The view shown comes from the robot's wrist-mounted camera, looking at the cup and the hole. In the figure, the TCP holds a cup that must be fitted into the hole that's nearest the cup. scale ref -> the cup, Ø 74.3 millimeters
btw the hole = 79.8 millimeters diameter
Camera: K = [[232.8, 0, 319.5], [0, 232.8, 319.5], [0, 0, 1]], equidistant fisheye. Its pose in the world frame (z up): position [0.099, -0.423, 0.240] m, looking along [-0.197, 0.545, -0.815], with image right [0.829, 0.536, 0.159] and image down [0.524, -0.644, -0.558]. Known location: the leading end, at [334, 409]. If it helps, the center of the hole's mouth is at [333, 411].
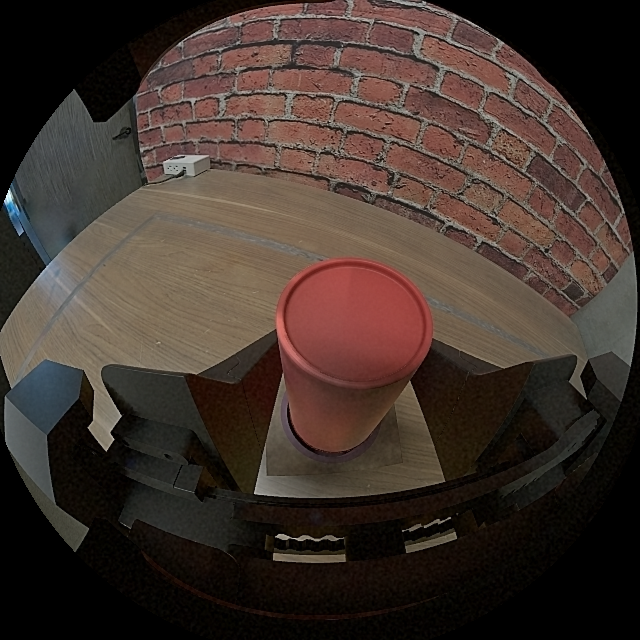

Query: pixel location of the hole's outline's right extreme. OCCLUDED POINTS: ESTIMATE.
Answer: [376, 411]
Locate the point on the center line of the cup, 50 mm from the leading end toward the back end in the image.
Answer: [338, 392]
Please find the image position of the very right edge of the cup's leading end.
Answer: [377, 407]
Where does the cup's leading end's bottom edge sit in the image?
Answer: [335, 453]
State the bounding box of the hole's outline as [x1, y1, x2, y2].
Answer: [286, 370, 376, 457]
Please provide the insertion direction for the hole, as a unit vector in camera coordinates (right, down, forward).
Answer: [-0.16, 0.56, 0.81]
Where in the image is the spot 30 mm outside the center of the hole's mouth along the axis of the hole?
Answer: [341, 403]
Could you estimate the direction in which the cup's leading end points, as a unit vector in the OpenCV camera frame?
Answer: [0.00, 0.57, 0.82]
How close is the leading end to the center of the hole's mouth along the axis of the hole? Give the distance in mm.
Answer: Hard to tell at this size: about 0 to 12 mm. A closer look would settle it.
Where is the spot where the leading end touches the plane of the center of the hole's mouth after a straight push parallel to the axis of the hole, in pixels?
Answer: [332, 411]
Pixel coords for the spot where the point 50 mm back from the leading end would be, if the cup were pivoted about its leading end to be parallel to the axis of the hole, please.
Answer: [351, 392]
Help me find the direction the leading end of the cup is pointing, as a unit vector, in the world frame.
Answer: [0.14, 0.08, -0.99]
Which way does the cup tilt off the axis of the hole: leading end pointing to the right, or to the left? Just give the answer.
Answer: Right
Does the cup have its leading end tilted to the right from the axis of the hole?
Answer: Yes
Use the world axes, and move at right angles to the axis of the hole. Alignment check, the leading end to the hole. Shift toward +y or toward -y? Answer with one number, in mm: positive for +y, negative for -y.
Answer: 0
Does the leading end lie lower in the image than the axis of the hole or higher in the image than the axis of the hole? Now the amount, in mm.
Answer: Higher, 1 mm
